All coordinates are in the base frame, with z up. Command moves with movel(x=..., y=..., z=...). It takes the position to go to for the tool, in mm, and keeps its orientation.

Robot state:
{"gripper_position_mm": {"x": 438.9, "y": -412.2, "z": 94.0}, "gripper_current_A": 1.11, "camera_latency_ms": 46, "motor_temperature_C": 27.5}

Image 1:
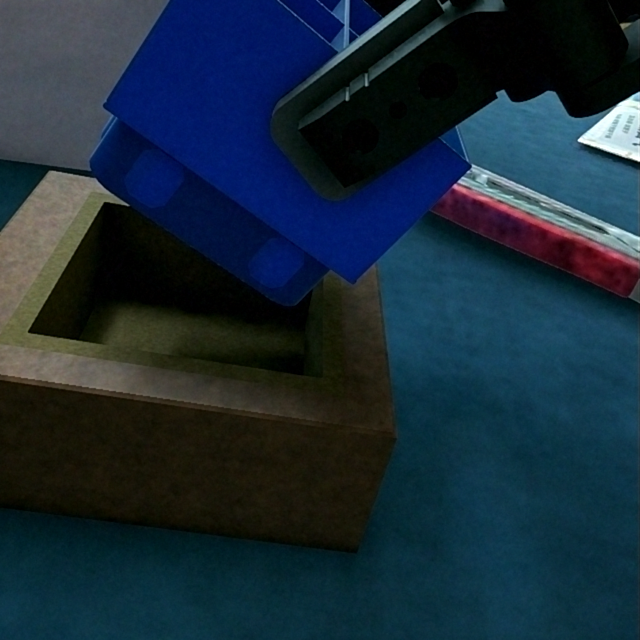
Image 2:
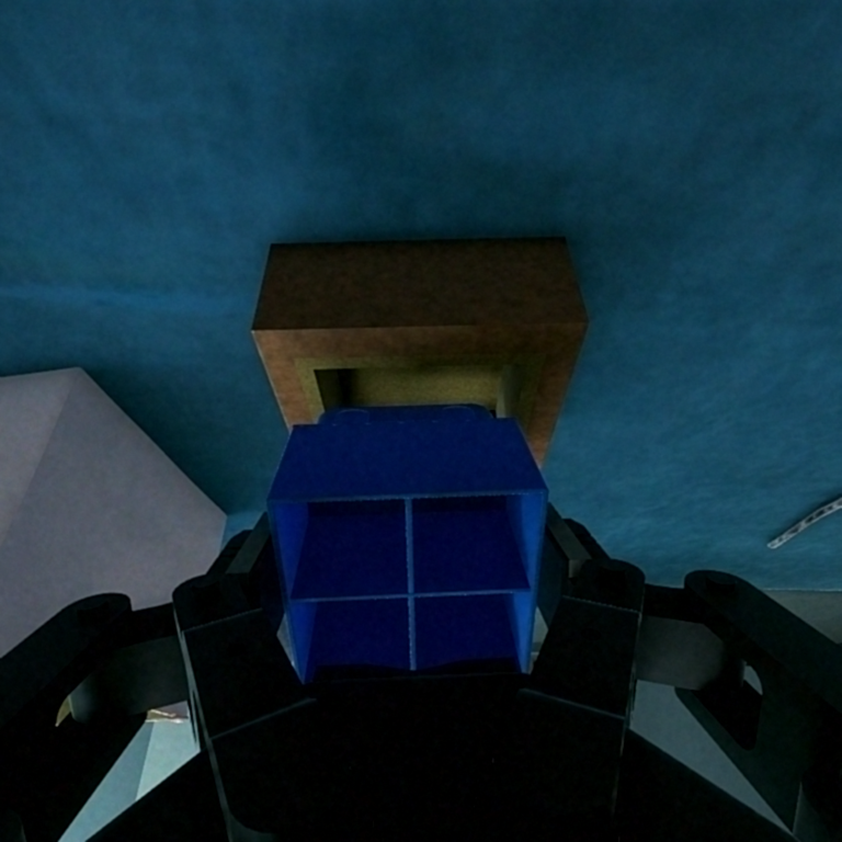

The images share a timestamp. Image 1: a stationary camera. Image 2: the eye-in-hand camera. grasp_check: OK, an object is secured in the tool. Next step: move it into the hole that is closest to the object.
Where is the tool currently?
{"x": 438.9, "y": -412.2, "z": 94.0}

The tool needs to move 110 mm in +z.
movel(x=438.9, y=-412.2, z=204.0)

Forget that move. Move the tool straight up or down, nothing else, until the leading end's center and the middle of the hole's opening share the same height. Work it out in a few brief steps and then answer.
Now at {"x": 438.9, "y": -412.2, "z": 94.0}
Move by {"x": 0.0, "y": 0.0, "z": -23.2}
x: 438.9 + 0.0 = 438.9
y: -412.2 + 0.0 = -412.2
z: 94.0 - 23.2 = 70.8
Answer: movel(x=438.9, y=-412.2, z=70.8)
